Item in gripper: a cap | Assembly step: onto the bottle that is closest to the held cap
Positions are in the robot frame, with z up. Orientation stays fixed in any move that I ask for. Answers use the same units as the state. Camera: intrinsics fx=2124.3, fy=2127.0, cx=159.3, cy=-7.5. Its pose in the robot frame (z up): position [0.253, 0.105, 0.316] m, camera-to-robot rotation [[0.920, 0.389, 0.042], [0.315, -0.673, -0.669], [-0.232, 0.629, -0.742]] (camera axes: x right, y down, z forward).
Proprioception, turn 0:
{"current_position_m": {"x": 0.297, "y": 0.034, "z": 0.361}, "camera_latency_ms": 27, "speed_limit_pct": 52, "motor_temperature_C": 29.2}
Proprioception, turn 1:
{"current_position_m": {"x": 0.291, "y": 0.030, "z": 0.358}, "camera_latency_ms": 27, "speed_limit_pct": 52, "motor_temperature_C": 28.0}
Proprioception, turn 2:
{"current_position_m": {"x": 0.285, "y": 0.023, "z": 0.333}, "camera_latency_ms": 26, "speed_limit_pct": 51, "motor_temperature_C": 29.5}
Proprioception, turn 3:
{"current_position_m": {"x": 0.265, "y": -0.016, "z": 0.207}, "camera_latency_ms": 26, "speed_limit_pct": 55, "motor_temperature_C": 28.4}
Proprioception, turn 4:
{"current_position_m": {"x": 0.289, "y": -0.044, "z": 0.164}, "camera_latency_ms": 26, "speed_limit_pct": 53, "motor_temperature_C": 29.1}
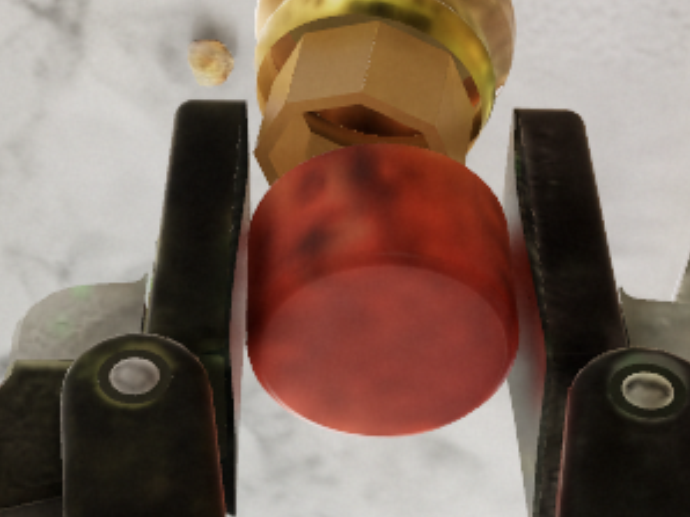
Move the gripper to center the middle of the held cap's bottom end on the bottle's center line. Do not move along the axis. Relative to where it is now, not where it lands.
{"x": -0.004, "y": 0.003, "z": 0.000}
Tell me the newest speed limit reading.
53%
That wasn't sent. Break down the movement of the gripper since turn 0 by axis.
{"x": -0.008, "y": -0.078, "z": -0.197}
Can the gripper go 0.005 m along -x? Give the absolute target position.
{"x": 0.284, "y": -0.044, "z": 0.164}
